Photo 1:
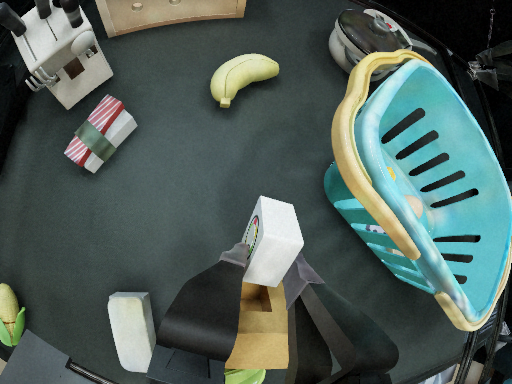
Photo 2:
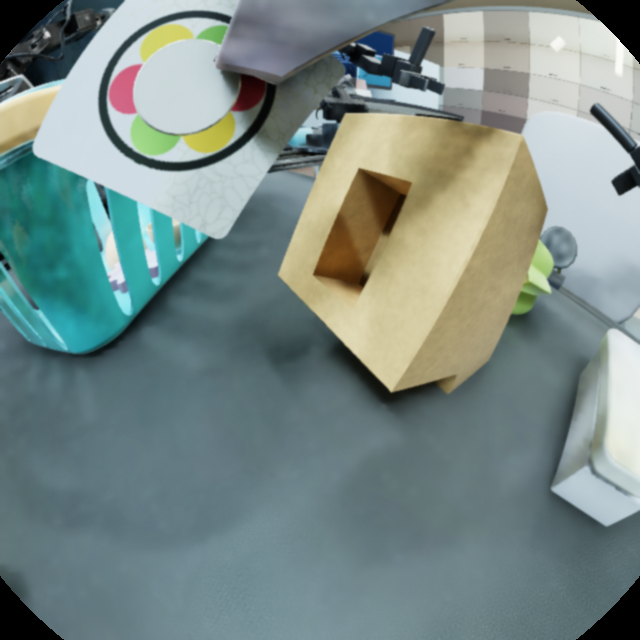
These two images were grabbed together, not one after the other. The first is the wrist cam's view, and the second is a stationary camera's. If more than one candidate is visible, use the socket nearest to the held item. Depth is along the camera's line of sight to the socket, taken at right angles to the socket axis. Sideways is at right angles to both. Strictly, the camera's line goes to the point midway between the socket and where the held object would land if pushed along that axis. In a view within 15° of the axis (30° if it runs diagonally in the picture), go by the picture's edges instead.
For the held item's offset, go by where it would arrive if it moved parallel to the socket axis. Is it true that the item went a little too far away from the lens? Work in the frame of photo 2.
No
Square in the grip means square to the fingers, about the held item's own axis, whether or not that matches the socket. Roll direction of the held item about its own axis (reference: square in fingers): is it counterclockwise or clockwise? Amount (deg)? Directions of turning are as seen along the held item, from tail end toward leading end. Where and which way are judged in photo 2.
counterclockwise, 5.0°
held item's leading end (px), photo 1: (257, 262)
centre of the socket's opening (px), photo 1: (254, 293)
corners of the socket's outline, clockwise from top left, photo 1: (237, 277), (265, 279), (272, 312), (240, 310)
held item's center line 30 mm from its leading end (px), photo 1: (275, 227)
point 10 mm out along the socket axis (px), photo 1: (256, 283)
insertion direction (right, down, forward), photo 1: [-0.18, 0.95, 0.26]
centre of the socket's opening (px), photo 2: (356, 233)
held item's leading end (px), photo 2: (268, 148)
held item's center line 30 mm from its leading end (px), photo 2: (137, 73)
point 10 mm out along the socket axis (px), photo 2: (330, 223)
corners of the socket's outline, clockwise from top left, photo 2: (358, 167), (413, 182), (353, 310), (311, 274)
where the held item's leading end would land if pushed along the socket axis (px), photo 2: (385, 203)
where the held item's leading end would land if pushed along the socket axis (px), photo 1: (248, 303)
